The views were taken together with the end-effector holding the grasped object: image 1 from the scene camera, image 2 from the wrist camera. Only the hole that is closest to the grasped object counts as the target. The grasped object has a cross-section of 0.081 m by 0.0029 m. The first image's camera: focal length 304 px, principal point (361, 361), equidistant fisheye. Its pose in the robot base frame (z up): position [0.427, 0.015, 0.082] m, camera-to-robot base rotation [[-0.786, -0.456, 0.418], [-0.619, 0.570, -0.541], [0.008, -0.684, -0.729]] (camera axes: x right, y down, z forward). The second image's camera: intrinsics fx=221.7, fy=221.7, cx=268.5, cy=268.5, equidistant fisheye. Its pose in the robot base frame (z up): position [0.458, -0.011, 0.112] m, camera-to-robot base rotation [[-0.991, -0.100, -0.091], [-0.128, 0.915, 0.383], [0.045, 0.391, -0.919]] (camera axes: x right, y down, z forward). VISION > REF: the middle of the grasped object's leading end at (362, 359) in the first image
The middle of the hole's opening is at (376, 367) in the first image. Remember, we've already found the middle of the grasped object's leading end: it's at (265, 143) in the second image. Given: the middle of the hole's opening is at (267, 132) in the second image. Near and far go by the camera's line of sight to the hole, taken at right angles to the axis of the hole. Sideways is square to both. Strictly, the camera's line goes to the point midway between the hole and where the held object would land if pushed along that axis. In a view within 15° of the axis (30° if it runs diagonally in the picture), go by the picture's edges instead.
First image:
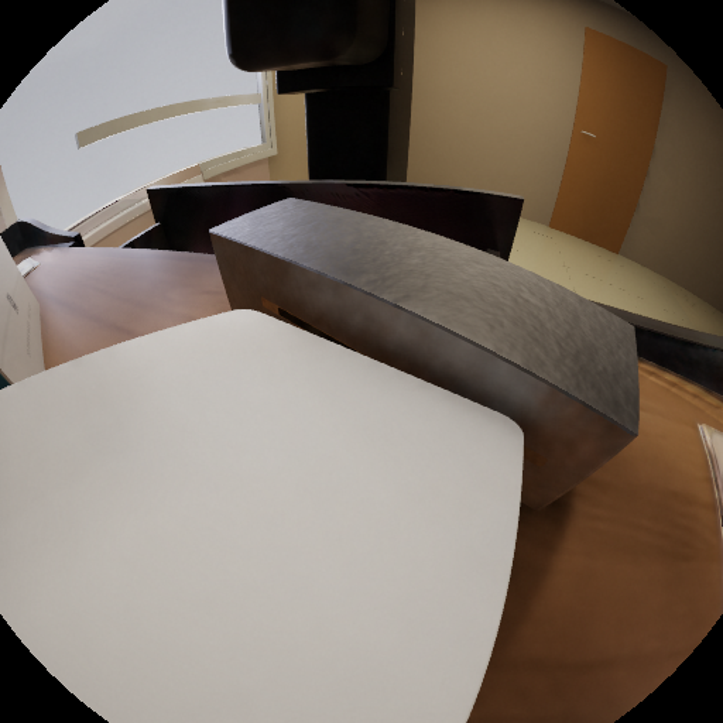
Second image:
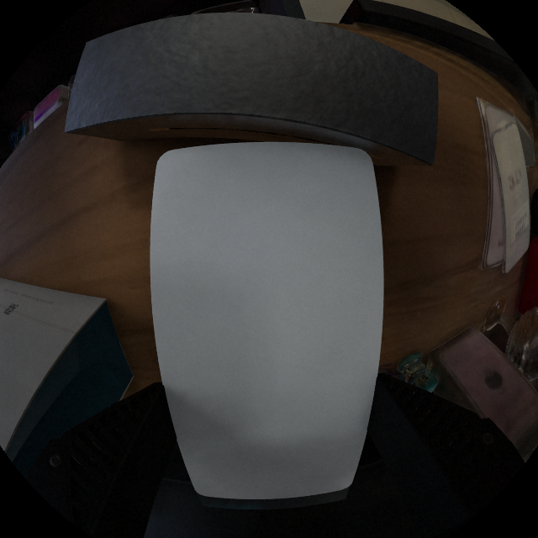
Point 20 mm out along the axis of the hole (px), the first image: (326, 416)
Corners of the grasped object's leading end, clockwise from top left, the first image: (254, 308), (512, 417), (507, 427), (253, 318)
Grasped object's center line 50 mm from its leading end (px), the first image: (179, 479)
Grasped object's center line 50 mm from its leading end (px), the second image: (268, 284)
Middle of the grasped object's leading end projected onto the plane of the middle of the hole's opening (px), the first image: (376, 346)

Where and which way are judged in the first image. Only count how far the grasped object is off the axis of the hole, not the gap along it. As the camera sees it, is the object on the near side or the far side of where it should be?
the near side

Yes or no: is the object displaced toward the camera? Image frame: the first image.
Yes

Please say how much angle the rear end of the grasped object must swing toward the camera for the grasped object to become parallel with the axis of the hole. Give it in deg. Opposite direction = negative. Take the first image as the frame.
-24

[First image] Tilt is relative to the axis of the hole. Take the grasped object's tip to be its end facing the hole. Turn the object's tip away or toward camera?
toward
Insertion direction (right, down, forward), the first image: [0.62, -0.57, 0.54]
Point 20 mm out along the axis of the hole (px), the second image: (261, 180)
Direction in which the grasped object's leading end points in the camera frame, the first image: [0.46, -0.30, 0.83]
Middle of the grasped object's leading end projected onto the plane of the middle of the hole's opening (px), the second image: (267, 128)

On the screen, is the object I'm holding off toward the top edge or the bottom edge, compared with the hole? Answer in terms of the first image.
top

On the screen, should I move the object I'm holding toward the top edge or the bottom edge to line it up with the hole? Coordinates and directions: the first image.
bottom

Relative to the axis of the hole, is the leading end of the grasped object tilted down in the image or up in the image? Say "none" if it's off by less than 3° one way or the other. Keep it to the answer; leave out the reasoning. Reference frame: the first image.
Down

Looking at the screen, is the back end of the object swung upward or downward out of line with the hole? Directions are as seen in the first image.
upward
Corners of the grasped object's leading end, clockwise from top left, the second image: (165, 150), (363, 148), (360, 151), (168, 153)

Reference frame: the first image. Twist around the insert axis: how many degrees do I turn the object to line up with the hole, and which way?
2°, clockwise

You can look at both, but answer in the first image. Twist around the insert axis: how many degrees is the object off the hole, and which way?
2°, counterclockwise

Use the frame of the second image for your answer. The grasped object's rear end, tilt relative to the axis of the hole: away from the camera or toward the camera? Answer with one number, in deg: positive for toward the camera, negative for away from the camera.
23

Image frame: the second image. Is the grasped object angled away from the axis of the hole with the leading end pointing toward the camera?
No
